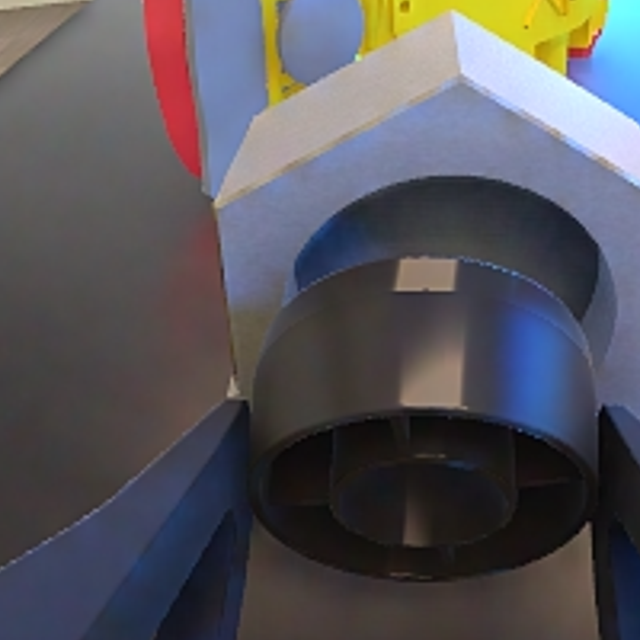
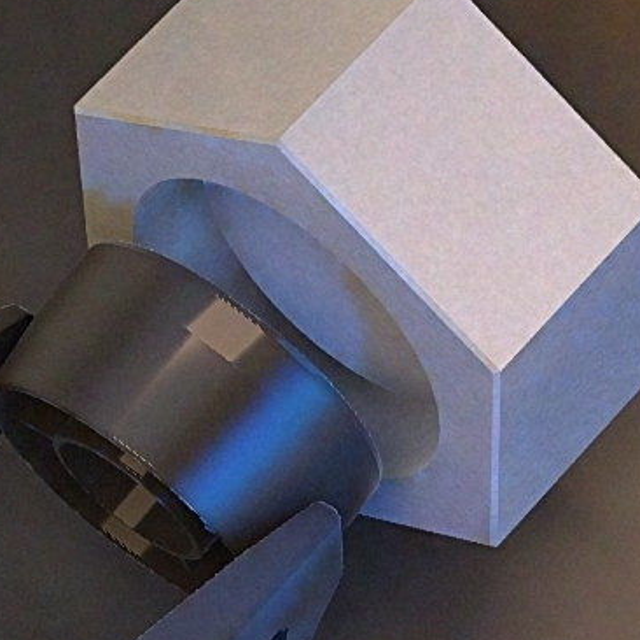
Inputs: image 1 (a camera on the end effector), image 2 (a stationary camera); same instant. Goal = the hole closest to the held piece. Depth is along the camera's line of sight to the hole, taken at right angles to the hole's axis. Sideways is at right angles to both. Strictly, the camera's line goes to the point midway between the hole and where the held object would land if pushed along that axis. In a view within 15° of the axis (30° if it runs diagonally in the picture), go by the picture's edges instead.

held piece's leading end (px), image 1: x=424, y=371
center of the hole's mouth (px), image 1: x=450, y=326
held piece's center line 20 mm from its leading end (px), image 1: x=422, y=491
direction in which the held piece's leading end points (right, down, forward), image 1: [0.04, -0.62, 0.78]
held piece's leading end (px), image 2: x=236, y=363
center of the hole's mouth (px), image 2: x=283, y=330
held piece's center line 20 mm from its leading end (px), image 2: x=138, y=483
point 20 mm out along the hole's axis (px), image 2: x=182, y=436
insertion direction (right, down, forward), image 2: [0.63, -0.67, 0.38]
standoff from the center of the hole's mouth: 5.1 mm
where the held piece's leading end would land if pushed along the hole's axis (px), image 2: x=262, y=336
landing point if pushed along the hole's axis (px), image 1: x=424, y=349
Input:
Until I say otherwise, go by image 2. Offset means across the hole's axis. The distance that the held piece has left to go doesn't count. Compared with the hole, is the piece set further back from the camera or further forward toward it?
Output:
Further back
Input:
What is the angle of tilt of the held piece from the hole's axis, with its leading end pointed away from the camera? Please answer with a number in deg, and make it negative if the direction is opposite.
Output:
-10
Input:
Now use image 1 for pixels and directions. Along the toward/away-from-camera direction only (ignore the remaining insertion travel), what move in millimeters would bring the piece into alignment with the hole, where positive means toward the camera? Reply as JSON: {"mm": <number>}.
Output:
{"mm": 4.1}
